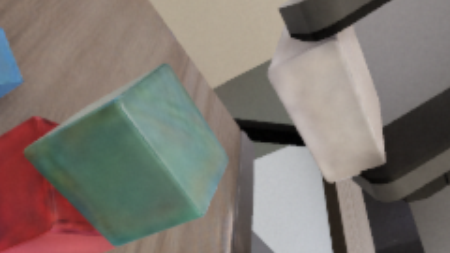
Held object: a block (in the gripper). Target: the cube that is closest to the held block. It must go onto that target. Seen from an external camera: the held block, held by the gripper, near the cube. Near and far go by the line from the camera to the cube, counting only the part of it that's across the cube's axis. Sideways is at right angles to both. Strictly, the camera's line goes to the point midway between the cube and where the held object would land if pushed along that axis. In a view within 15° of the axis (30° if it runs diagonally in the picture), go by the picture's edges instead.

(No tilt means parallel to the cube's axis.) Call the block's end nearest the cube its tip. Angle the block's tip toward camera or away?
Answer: toward
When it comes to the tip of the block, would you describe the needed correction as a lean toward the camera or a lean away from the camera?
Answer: Toward
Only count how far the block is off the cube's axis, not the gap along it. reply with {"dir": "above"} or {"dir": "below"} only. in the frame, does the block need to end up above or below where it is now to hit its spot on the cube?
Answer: {"dir": "above"}
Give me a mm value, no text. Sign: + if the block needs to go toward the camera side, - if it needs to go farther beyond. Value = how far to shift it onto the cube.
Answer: 9.6
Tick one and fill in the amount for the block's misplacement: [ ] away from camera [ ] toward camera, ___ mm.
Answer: Away from camera, 9.6 mm
